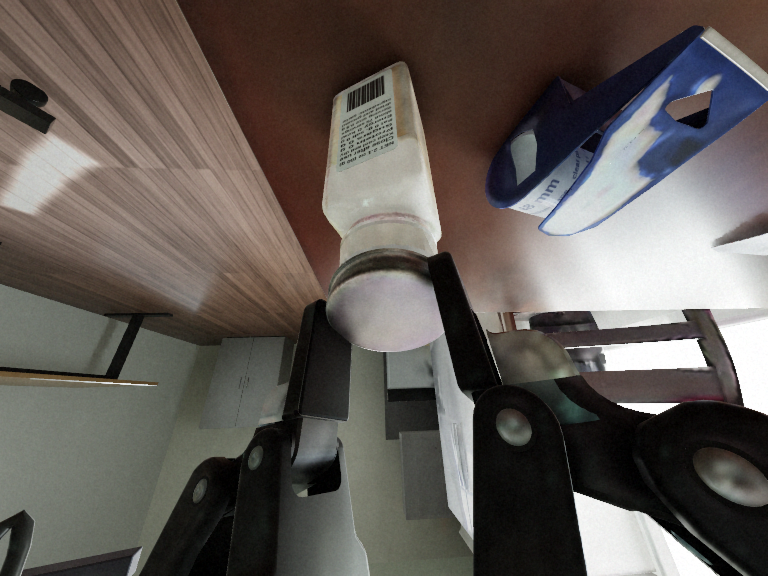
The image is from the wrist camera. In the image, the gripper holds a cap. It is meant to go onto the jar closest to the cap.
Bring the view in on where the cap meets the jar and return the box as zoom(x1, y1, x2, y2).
zoom(270, 190, 460, 380)
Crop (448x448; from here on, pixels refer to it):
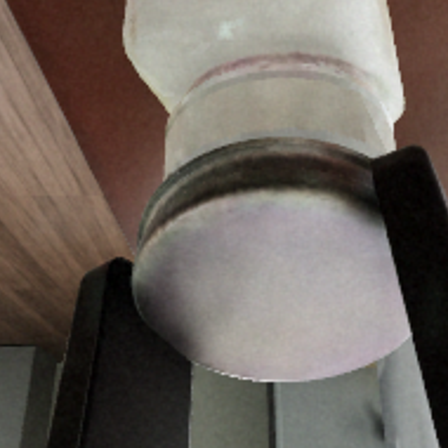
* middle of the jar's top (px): (281, 198)
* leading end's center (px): (281, 252)
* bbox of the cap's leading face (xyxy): [139, 136, 426, 333]
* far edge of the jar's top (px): (283, 245)
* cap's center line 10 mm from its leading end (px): (280, 303)
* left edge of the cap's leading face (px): (141, 254)
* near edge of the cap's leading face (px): (278, 133)
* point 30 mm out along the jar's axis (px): (289, 383)
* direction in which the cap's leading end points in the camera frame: [0.03, -0.70, 0.71]
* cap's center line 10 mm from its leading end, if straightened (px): (284, 314)
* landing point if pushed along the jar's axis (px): (279, 197)

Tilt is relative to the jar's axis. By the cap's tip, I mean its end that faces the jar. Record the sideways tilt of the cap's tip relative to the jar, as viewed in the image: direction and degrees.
Right, 2.4°

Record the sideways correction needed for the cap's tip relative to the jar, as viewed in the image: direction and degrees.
Left, 2.4°

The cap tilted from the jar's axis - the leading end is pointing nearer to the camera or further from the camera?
further
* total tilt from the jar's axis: 20.4 degrees
